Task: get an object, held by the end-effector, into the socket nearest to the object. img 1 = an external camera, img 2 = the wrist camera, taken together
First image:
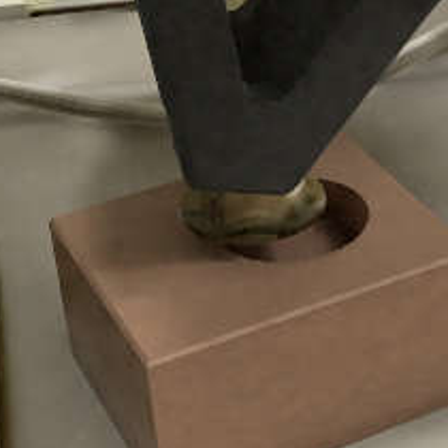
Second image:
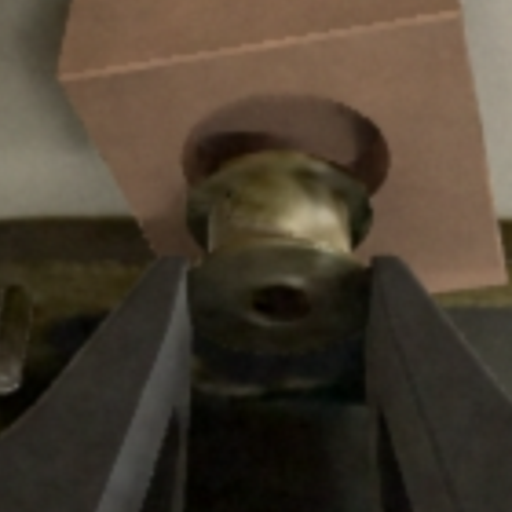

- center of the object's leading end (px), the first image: (252, 205)
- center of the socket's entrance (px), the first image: (289, 217)
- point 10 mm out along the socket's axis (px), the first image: (284, 156)
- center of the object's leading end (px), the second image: (279, 211)
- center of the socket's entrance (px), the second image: (285, 163)
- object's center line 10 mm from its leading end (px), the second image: (279, 290)
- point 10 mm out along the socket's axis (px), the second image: (285, 241)
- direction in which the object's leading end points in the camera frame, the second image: [-0.01, -0.69, 0.72]
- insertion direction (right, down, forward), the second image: [0.00, -0.71, 0.71]
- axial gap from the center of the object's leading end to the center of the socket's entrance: 3 mm
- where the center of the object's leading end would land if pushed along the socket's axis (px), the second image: (279, 191)
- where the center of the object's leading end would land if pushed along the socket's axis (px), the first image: (254, 221)

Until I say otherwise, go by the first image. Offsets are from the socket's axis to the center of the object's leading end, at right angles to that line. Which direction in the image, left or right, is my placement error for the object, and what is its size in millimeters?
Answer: Left, 5 mm

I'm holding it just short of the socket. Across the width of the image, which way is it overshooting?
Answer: To the left.

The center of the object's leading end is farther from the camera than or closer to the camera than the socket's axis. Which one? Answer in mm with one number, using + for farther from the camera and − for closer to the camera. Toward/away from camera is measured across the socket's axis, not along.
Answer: 0
